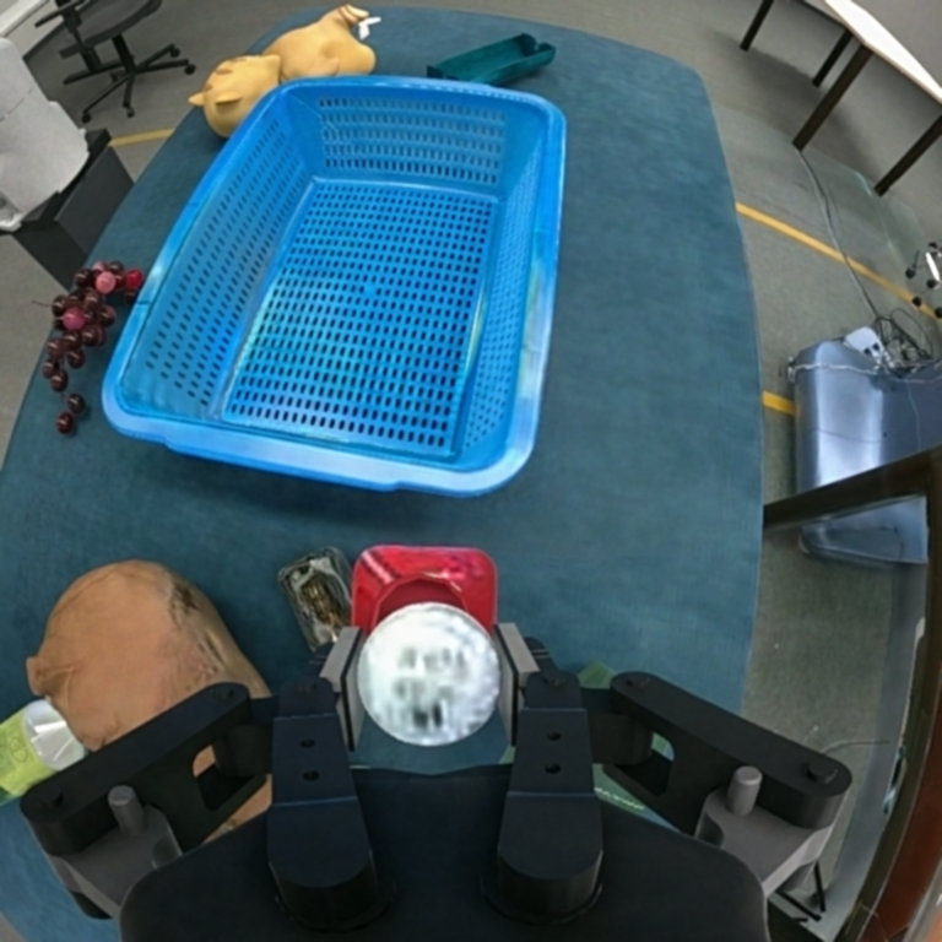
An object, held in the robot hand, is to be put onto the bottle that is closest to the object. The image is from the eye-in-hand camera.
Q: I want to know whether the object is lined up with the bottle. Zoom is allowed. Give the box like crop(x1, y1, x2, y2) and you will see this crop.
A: crop(290, 560, 560, 830)
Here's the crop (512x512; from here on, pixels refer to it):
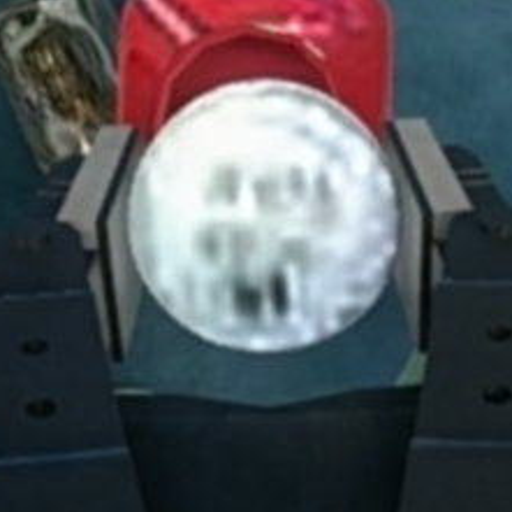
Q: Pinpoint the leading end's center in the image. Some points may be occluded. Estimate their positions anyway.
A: [266, 204]
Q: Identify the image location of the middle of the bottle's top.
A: [249, 126]
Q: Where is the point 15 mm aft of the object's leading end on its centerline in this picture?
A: [265, 224]
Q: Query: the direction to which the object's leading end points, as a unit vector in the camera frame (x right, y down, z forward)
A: [-0.07, 0.22, 0.97]
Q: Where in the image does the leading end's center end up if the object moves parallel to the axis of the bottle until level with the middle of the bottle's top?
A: [266, 198]
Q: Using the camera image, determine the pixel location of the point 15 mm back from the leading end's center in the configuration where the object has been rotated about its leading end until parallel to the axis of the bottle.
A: [264, 222]
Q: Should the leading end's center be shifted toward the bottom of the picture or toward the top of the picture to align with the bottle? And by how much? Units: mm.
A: Up, 12.1 mm
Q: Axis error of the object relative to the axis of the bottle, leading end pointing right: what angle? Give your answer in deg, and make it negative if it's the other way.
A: 0
